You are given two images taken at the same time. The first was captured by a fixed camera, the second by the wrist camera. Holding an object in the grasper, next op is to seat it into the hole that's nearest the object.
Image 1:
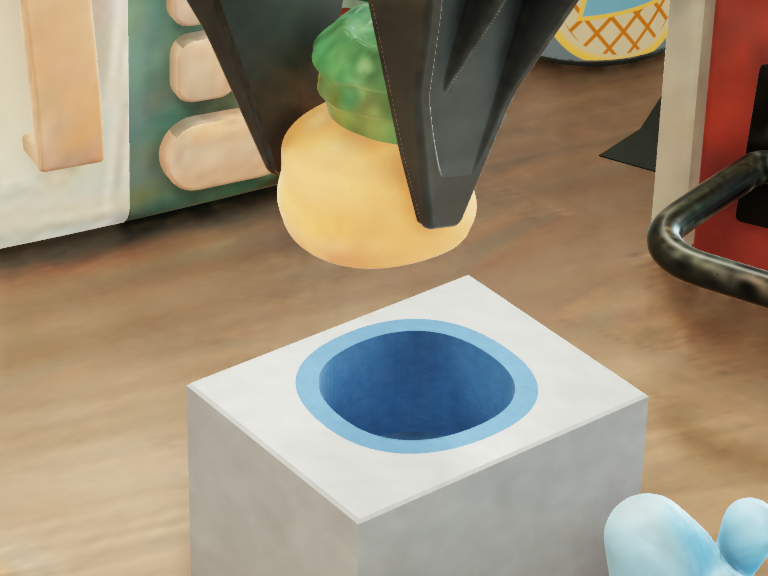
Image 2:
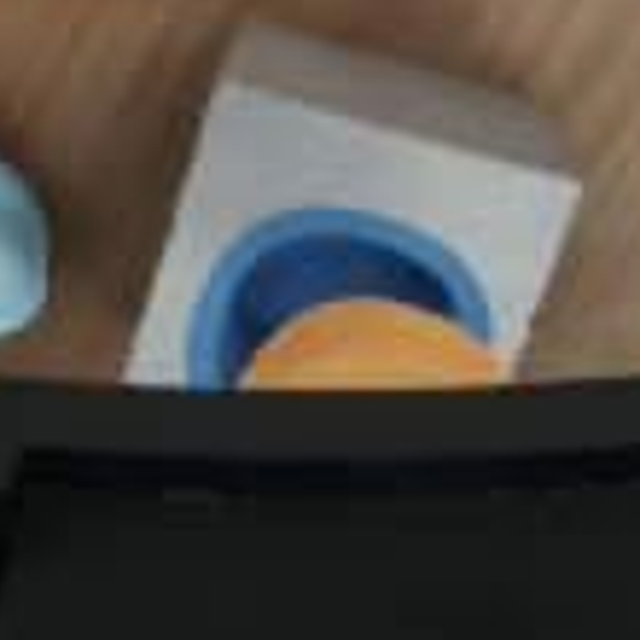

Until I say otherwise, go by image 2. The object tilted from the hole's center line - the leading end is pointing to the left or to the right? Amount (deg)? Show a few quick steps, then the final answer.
Leading end at [374, 421]
10 mm back along its center line: [373, 460]
If it were straight, that would be at [374, 458]
The difference has a component of 0.9 px to the left
At about 8.32 px/mm, that's 0.9 / 8.32 = 0.1 mm
Its back end leans asin(0.1 / 10) = 1° that way, so its leading end points to the right
Final answer: right, 1°
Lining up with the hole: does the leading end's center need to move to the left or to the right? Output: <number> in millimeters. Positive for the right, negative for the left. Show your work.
Leading end at [374, 421], hole at [337, 348]
Gap along the axis ≈ 39.8 mm
Pushed straight in, it lands at [374, 305]
Its miss has a component of 35.1 px to the right
Scale that way ≈ 6.41 px/mm
Offset = 35.1 / 6.41 = 5.5 mm
Final answer: -5.5
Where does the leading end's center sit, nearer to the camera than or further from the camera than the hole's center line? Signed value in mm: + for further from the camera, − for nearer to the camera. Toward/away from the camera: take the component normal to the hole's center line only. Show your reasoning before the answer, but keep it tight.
Image 2: leading end at [374, 421], hole at [337, 348]
Image 1: leading end at [374, 223], hole at [416, 384]
Let g be the gap along the axis, d the offset away from image 2's camera, and s the offset to the right in image 2
s ≈ 5.5 mm
In image 2 it looks 9.5 mm out along the axis: 0.42 g + 0.91 d - 0.03 s = 9.5
In image 1 it looks 31.2 mm out along the axis: 0.83 g + 0.45 d + 0.32 s = 31.2
Solving: g = 39.6 mm, d = -7.7 mm
Final answer: -7.7
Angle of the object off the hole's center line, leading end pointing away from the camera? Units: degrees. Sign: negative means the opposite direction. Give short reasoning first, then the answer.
If it were straight, the object would be seen about 28° from end-on
It's seen about 30° from end-on
Its back end leans 30 - 28 = 2° further from the camera, so its leading end points nearer to the camera
Final answer: -2
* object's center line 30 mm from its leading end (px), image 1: [381, 87]
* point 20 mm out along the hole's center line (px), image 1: [418, 301]
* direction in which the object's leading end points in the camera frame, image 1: [-0.04, 0.86, 0.51]
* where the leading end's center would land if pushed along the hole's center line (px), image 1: [371, 391]
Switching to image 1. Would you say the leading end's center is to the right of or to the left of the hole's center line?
left
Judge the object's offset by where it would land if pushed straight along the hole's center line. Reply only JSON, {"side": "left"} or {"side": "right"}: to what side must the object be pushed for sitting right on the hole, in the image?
{"side": "right"}
